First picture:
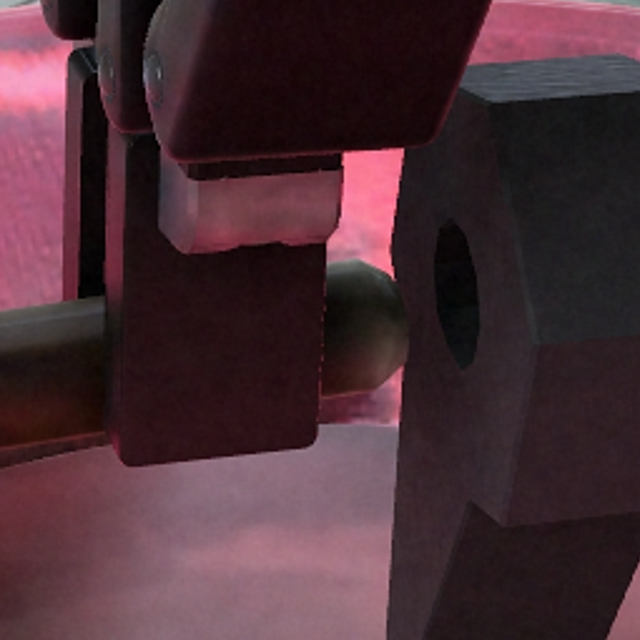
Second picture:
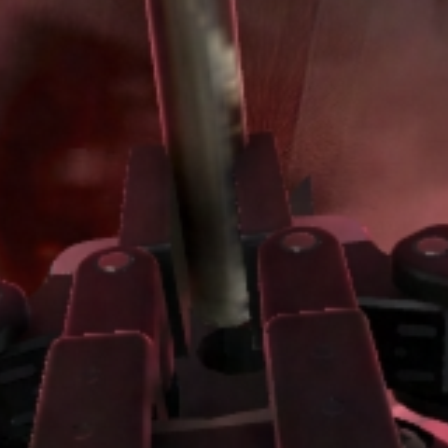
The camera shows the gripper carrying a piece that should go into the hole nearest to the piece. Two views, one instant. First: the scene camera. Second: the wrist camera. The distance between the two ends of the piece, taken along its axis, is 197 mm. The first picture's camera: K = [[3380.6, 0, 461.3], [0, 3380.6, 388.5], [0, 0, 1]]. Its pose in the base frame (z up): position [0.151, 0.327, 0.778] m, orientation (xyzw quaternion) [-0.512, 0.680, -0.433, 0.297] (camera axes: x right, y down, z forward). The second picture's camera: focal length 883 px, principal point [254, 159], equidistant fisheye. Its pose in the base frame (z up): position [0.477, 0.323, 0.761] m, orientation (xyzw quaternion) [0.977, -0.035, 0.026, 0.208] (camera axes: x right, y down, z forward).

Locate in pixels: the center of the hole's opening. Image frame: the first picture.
[456, 294]

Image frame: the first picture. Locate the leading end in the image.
[407, 318]

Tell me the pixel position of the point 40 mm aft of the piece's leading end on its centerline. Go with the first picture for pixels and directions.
[56, 372]

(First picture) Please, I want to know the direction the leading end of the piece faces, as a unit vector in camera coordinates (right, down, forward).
[0.94, -0.15, 0.29]

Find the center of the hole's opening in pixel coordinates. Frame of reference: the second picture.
[239, 348]

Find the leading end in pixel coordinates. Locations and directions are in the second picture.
[227, 319]

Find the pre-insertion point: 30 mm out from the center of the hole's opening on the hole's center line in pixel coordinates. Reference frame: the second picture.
[228, 216]

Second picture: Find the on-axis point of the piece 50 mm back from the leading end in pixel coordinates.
[198, 75]

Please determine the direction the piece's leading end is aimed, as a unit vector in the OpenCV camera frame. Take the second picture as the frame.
[0.09, 0.93, 0.37]

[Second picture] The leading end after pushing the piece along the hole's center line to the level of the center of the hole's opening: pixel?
[229, 345]

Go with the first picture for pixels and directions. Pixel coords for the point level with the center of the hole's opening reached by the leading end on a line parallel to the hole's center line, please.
[460, 313]

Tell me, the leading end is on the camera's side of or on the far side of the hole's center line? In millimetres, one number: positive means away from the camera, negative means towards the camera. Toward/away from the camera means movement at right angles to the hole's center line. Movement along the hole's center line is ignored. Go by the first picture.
-0.9

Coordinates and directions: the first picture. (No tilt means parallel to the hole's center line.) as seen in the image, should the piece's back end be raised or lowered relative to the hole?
it should be raised.

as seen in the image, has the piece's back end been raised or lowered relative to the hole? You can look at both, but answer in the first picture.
it's been lowered.

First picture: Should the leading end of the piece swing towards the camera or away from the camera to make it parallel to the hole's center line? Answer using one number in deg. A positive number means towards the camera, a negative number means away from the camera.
0

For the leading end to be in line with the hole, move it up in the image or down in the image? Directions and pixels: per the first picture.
up

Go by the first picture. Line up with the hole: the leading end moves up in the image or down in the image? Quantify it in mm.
up, 2.2 mm

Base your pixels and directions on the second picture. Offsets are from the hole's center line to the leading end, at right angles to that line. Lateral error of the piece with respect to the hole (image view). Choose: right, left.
Left

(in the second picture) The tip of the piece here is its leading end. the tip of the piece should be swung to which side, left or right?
left
